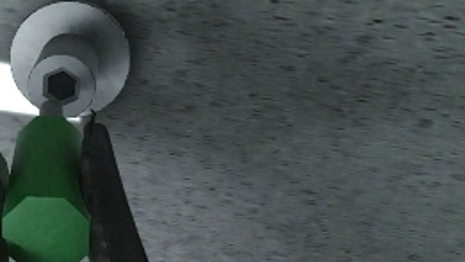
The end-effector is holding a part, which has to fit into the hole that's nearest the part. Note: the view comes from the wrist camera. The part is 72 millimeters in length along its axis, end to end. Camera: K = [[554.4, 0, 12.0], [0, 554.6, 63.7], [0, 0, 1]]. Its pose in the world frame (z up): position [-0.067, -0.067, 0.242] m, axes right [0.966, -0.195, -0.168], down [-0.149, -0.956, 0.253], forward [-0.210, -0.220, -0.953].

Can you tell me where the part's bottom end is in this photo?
(51, 103)
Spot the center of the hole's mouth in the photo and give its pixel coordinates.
(61, 87)
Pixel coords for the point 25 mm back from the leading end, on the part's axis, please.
(50, 134)
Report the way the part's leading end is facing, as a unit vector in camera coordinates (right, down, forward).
[0.08, -0.27, 0.96]
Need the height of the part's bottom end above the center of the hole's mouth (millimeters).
11.3
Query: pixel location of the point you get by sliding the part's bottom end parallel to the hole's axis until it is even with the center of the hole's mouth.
(55, 91)
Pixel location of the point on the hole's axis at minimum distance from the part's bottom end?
(58, 98)
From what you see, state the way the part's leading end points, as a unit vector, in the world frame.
[-0.08, 0.03, -1.00]
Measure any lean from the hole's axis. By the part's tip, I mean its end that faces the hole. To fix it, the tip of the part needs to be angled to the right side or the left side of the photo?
It needs to be angled to the right side.
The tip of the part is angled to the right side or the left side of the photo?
It is angled to the left side.
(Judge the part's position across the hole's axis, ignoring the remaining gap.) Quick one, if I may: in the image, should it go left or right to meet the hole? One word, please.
right
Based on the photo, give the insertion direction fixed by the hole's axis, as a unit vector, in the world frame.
[0.00, 0.00, -1.00]
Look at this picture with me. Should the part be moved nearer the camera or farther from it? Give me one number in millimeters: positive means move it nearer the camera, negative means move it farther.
+2.2 mm
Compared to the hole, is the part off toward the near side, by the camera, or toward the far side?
Toward the far side, 2.2 mm.
